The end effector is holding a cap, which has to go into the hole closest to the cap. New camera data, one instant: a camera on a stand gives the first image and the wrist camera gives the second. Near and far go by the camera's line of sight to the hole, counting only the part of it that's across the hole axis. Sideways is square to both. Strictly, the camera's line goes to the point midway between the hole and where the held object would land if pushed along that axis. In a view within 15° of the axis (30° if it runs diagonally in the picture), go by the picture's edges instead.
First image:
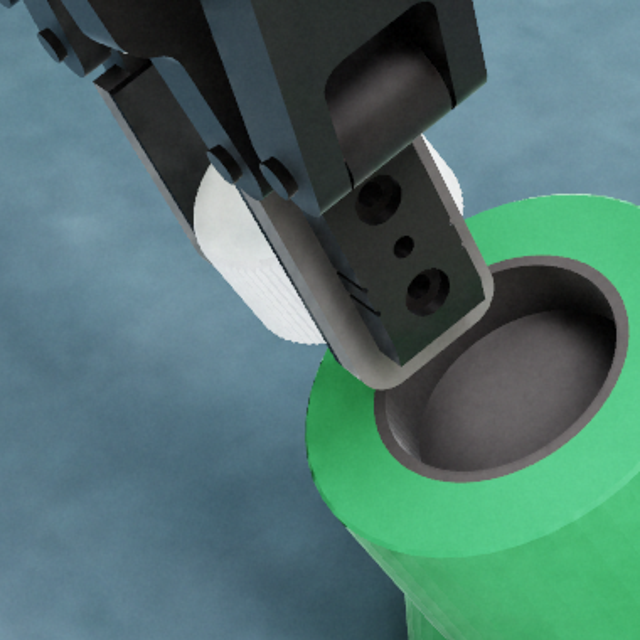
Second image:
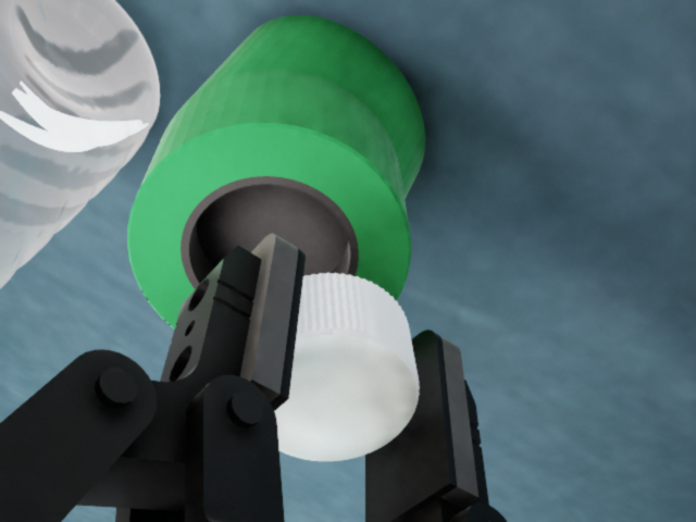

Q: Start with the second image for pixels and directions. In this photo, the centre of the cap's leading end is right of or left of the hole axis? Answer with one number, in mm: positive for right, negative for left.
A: 12.8
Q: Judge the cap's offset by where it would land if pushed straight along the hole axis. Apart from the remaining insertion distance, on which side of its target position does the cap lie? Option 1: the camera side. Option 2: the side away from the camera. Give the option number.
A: 2
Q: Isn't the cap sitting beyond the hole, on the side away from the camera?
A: Yes
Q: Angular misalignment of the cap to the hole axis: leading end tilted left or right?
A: left
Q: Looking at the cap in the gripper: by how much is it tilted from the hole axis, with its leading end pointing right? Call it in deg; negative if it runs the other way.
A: -3
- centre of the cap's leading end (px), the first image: x=357, y=248
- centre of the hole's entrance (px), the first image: x=497, y=366
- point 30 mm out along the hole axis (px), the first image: x=400, y=235
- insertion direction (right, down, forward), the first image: [0.53, 0.56, 0.64]
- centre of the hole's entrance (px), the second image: x=270, y=256
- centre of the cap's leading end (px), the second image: x=326, y=339
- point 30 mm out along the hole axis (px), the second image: x=259, y=342
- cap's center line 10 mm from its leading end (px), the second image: x=329, y=373
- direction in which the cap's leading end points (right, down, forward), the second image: [-0.07, -0.55, 0.83]
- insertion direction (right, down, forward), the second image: [-0.02, -0.54, 0.84]
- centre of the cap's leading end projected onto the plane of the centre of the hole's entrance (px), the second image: x=327, y=278
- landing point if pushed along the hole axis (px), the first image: x=428, y=340
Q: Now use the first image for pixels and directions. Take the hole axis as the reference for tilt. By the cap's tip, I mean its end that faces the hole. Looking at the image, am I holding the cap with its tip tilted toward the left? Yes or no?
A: No
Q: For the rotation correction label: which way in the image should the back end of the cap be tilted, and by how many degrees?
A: Right, 2°
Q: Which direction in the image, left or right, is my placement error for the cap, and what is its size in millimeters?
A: Left, 5.6 mm
